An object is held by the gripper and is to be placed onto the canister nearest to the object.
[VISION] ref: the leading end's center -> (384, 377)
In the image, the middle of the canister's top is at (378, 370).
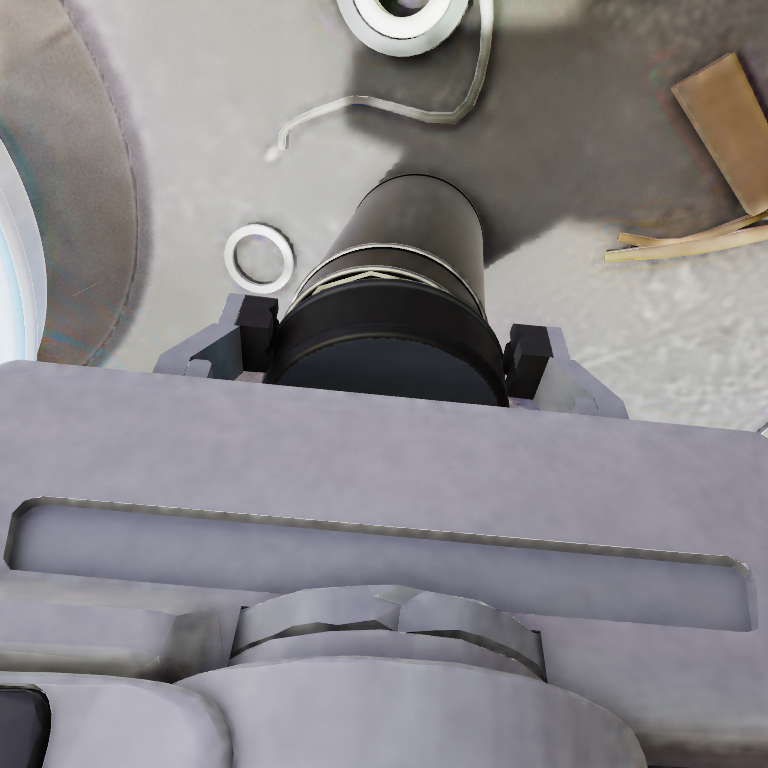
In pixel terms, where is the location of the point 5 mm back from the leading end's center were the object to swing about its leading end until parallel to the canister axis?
(382, 384)
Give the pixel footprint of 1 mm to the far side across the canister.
2.4
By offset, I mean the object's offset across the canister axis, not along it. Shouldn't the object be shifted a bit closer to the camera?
No
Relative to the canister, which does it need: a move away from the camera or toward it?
away
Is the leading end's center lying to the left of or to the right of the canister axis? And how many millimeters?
right, 2.7 mm
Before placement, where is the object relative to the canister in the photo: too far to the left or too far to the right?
It's too far to the right.
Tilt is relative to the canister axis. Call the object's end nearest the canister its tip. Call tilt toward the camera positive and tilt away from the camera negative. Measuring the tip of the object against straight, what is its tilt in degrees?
+13°
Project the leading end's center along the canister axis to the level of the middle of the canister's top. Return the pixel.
(389, 361)
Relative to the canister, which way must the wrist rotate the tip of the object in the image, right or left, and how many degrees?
Right, 9 degrees
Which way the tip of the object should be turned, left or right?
It should be turned to the right.
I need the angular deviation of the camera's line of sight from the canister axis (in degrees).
29°
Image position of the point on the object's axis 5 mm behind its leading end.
(384, 387)
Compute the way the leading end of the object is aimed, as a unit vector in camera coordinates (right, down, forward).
[0.02, -0.69, 0.73]
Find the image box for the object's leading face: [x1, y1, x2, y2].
[265, 277, 503, 454]
